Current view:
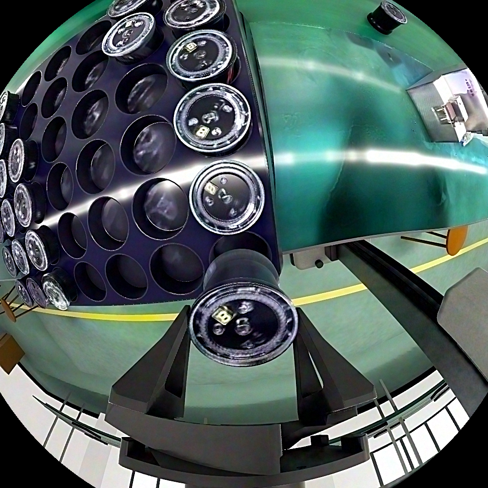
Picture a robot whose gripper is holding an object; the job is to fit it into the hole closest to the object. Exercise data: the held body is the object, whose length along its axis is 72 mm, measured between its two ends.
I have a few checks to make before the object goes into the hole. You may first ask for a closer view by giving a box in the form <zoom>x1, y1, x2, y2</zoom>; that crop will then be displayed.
<zoom>160, 200, 360, 400</zoom>
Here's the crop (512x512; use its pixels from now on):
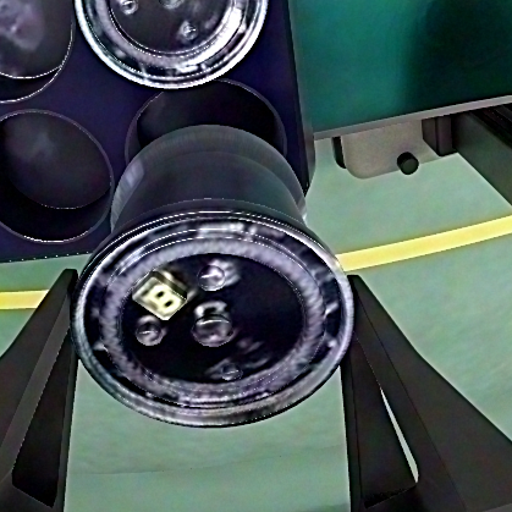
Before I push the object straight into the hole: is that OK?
Not yet. Tilt the object's rear end 6° away from the camera, pivoting on its leading end. Then push it straight in.
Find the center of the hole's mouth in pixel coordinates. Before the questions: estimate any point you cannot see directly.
(205, 153)
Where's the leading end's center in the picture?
(208, 214)
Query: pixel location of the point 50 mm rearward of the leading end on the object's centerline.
(211, 289)
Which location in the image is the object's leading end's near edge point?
(206, 123)
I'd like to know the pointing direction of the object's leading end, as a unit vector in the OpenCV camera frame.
[-0.03, -0.24, 0.97]
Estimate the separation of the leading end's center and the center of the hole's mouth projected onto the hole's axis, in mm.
54.6 mm
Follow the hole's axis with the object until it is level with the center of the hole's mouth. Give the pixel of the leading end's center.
(206, 152)
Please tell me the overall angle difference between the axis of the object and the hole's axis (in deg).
6°
